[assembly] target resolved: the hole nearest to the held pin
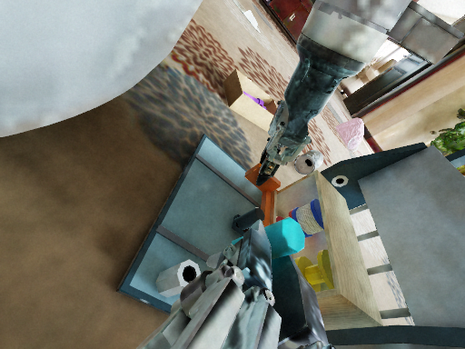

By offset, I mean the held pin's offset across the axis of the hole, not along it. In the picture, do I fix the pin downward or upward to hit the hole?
Fix it downward in the picture.
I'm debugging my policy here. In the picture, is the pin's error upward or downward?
Upward
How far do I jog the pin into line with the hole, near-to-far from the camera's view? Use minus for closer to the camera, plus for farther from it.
-3 mm
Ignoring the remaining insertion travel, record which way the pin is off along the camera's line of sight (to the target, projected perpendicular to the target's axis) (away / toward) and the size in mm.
Away, 3 mm
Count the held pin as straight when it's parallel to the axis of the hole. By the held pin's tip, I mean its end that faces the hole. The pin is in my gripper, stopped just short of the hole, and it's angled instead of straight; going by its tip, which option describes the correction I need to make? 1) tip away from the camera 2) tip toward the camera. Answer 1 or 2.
2
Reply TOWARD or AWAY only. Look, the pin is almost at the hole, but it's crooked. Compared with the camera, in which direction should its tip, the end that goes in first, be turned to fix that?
TOWARD
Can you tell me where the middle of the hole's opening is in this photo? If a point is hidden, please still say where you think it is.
(189, 274)
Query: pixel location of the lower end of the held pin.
(209, 263)
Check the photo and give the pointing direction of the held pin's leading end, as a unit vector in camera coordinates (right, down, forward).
[-0.57, 0.45, 0.68]
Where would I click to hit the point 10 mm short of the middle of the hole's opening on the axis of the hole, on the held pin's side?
(196, 271)
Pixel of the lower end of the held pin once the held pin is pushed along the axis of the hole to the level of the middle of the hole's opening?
(191, 270)
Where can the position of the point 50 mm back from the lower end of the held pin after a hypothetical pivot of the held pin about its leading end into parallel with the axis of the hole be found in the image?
(256, 243)
